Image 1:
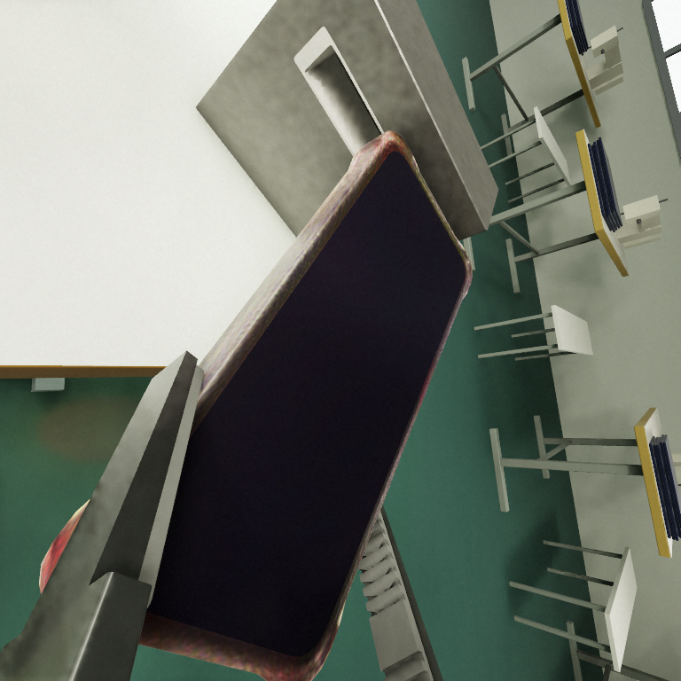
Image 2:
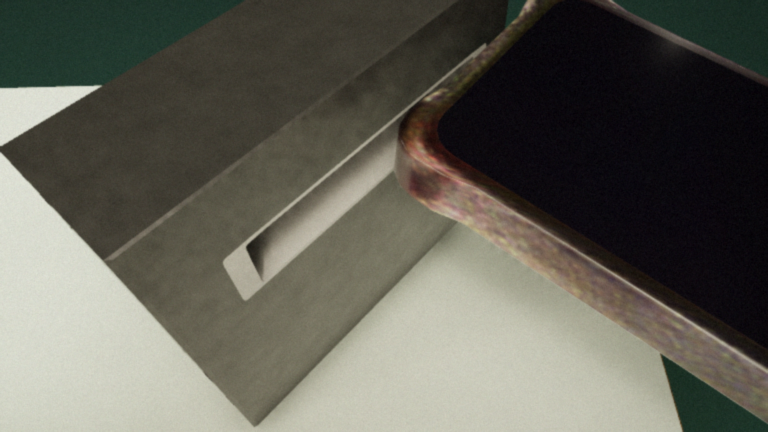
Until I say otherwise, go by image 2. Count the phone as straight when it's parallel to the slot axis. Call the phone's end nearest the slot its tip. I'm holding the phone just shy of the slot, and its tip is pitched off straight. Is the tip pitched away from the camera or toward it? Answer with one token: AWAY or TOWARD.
TOWARD
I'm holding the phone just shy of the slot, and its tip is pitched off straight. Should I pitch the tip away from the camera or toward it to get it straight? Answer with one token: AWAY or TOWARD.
AWAY
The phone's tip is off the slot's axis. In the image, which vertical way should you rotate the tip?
Down
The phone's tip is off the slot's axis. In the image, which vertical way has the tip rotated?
Up
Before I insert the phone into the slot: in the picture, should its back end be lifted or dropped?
Lifted
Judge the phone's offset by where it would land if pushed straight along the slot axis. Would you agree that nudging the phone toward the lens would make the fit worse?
No
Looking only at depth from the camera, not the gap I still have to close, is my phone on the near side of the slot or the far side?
It's on the far side.
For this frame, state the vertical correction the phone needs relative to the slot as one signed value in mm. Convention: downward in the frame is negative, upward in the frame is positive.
-34.0 mm
